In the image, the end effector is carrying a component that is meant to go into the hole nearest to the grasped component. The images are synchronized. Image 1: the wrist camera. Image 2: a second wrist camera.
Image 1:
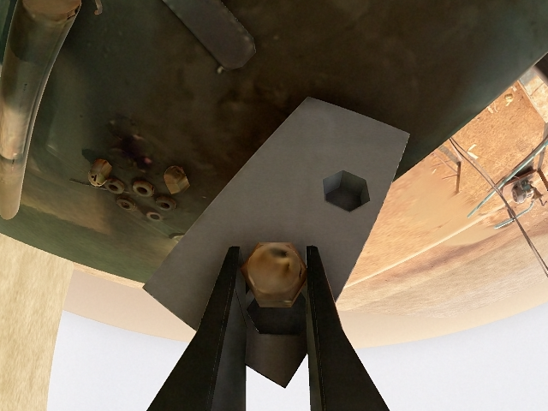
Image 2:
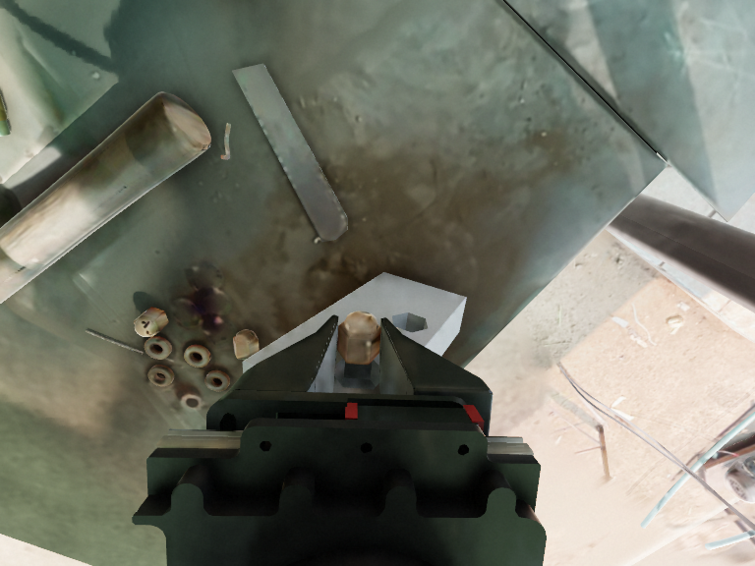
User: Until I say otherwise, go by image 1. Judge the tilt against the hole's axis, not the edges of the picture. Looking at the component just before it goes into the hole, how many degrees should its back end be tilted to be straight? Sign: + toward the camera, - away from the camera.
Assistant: -5°
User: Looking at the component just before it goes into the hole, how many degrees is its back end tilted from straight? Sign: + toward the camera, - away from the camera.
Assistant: +5°
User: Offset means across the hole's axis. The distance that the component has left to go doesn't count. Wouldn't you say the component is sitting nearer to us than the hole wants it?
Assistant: No
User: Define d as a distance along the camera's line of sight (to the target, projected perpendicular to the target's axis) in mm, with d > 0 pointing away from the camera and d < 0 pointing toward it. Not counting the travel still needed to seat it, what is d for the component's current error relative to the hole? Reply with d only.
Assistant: 5
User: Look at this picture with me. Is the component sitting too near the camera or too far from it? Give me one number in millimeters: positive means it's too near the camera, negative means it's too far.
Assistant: -5 mm
